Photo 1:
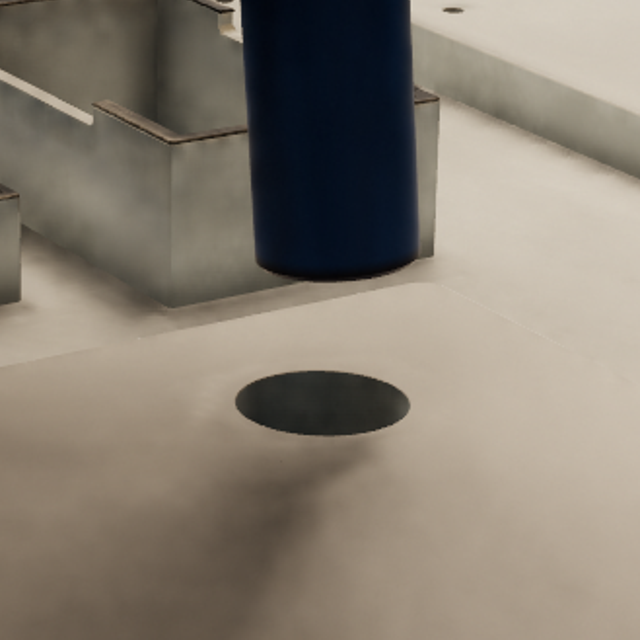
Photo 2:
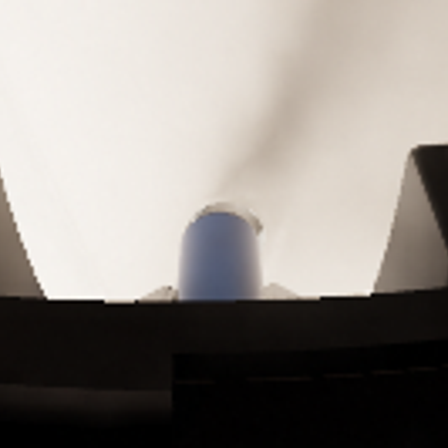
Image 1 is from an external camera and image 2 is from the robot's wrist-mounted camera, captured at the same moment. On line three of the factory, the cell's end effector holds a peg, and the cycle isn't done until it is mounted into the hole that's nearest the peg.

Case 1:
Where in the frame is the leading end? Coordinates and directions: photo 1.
[338, 260]

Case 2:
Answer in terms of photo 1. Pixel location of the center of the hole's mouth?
[322, 401]

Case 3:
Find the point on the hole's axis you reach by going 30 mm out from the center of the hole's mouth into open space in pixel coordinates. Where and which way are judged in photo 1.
[330, 110]

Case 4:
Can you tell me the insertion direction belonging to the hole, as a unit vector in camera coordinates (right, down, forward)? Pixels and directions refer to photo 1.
[-0.04, 0.93, 0.37]

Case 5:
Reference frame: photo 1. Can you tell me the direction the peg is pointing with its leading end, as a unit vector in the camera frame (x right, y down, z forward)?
[0.03, 0.95, 0.32]

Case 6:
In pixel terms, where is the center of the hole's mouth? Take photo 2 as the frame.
[224, 238]

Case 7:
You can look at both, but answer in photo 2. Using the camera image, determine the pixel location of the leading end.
[219, 245]

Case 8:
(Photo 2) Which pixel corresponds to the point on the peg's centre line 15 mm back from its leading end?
[220, 280]

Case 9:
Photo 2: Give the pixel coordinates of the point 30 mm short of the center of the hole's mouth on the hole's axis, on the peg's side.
[215, 296]

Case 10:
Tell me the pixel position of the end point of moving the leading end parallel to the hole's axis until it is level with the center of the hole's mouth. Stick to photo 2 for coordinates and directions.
[224, 216]

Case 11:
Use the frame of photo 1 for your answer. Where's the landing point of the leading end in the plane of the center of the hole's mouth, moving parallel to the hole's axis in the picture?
[333, 421]

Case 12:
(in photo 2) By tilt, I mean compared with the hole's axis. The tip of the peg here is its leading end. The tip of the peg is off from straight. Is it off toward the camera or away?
toward

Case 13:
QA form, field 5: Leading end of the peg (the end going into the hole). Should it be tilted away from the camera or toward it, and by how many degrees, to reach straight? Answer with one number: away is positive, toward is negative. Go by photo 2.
4°

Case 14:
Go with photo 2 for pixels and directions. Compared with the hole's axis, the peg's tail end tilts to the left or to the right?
right

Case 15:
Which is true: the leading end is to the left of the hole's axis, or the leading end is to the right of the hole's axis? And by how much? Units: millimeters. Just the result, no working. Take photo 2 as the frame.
left, 0.8 mm

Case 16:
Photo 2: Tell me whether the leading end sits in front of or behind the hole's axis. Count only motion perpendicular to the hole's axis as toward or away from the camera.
in front

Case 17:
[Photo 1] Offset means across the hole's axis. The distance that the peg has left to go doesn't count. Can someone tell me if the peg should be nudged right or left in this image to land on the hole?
It should be nudged left.

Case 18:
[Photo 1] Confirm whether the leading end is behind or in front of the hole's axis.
in front

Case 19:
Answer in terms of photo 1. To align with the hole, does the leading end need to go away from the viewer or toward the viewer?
away
